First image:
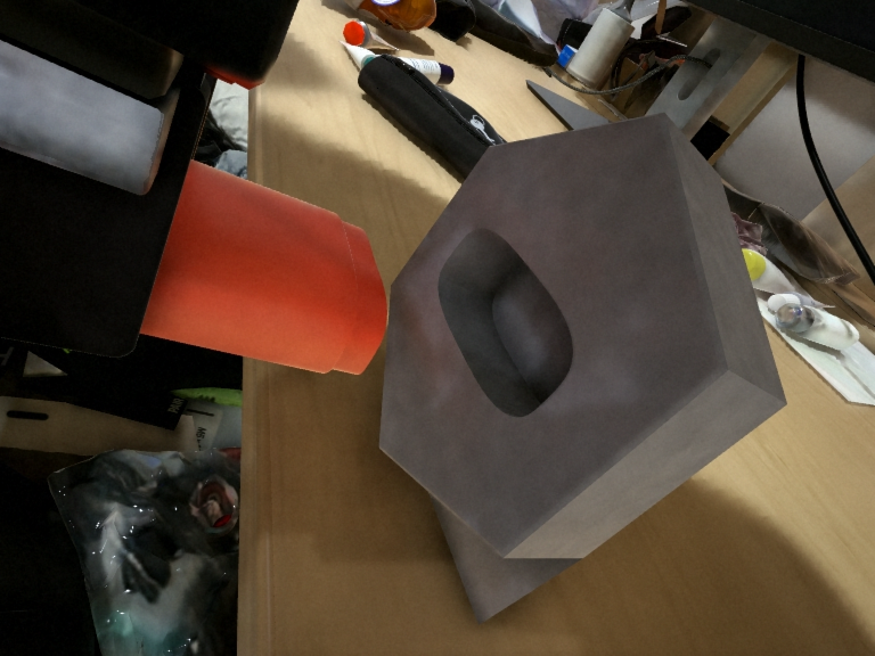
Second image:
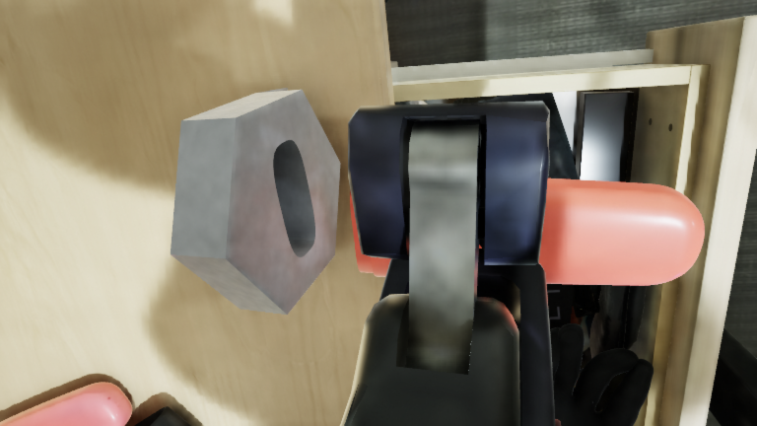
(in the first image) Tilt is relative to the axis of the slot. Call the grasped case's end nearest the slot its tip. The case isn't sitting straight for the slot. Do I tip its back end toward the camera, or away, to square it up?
Toward

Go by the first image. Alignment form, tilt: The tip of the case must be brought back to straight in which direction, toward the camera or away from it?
The tip must be brought back 5.0° away from the camera.

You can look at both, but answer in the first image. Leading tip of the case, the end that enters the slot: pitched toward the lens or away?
Toward the lens

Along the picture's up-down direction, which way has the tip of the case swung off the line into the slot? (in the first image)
Upward

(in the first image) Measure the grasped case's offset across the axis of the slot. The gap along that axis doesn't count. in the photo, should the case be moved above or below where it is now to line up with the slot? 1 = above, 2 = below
1

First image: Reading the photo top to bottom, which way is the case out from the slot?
Toward the bottom

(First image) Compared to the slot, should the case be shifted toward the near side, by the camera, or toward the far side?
Toward the near side, 24 mm.

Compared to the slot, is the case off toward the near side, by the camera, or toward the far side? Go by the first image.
Toward the far side, 24 mm.

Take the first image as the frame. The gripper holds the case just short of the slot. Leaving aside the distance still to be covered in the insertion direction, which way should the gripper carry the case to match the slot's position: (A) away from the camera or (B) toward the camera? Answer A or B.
B
